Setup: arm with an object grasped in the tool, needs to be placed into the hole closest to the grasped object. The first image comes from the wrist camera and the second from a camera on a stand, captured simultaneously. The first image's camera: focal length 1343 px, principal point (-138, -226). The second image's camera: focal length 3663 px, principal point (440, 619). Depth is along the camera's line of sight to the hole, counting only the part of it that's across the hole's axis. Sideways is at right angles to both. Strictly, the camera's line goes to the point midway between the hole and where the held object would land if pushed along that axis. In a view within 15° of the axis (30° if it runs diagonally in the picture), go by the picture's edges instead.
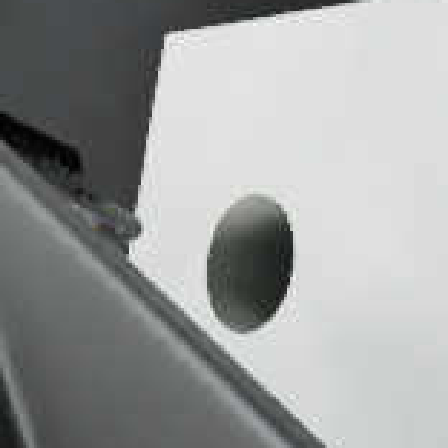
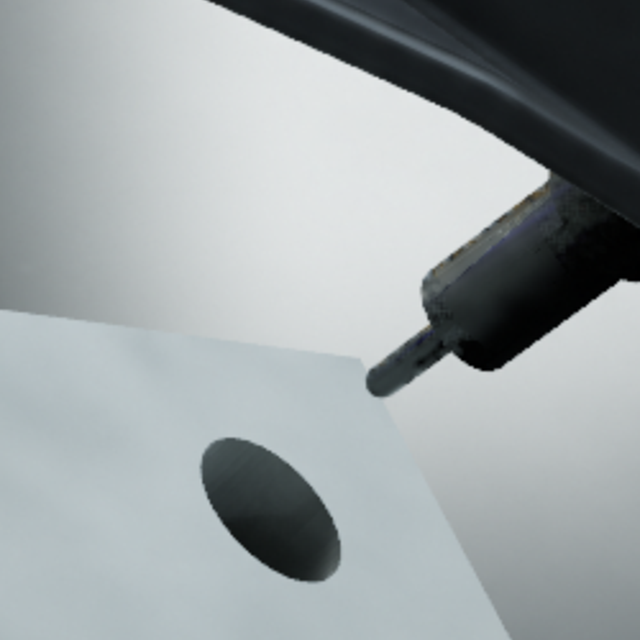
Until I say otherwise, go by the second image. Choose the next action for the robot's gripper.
Swing the object's tail end 5.7 deg toward the top of the picture and 4.9 deg further from the camera, pivoting on its leading end. Move the object 1 mm toward the bottom of the picture and 1 mm further from the camera. Then push it straight in.
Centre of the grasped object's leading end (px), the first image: (139, 232)
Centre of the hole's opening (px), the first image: (248, 261)
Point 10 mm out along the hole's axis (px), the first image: (156, 232)
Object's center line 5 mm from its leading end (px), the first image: (93, 209)
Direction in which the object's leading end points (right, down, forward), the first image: [0.85, 0.48, 0.24]
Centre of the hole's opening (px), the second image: (271, 509)
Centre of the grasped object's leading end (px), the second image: (370, 389)
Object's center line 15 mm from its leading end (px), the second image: (525, 274)
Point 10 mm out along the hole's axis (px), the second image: (363, 422)
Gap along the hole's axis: 13 mm
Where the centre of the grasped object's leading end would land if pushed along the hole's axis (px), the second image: (253, 501)
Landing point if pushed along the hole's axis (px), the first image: (257, 270)
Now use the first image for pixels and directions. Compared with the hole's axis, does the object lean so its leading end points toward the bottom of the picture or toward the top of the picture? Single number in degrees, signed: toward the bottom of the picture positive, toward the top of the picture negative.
7.5
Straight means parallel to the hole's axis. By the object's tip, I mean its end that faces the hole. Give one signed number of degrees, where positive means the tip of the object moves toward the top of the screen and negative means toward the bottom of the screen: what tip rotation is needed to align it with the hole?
7.5
